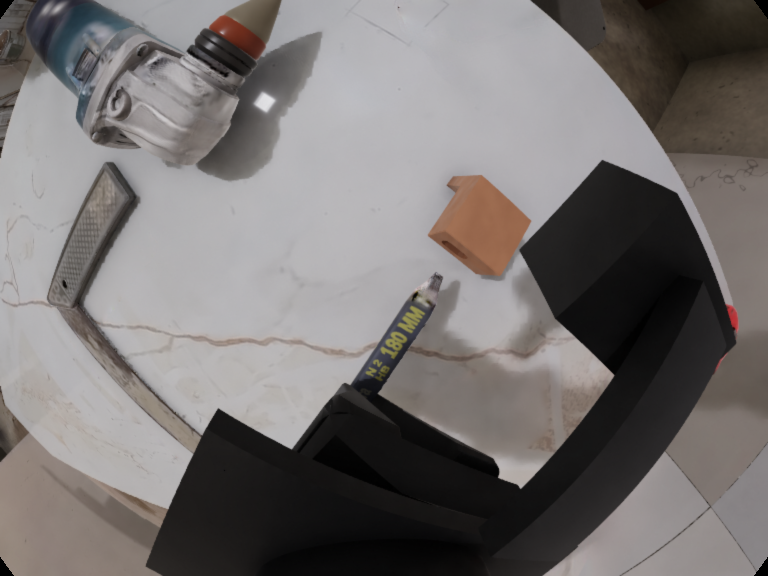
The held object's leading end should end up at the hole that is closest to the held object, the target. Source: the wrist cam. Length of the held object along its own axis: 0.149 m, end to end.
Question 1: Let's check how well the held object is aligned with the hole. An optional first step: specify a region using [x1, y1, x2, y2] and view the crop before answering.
[310, 190, 490, 370]
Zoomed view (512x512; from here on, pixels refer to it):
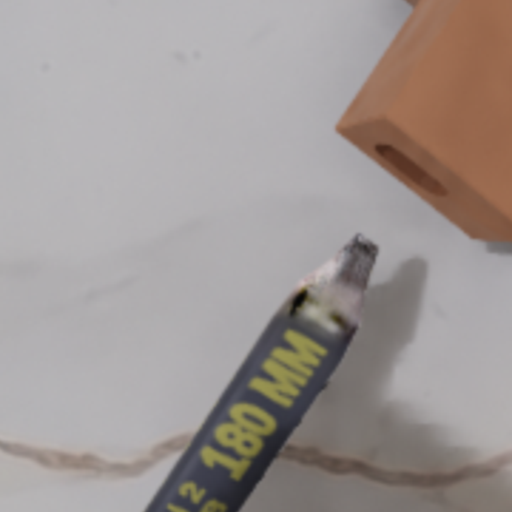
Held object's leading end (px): [369, 240]
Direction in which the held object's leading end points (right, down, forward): [0.55, -0.84, 0.02]
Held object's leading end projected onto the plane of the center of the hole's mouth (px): [413, 171]
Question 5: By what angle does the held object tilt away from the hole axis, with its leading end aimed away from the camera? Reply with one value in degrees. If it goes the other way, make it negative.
-2.4
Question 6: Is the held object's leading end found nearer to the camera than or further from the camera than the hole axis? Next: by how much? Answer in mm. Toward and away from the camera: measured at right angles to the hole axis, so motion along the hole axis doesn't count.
0 mm
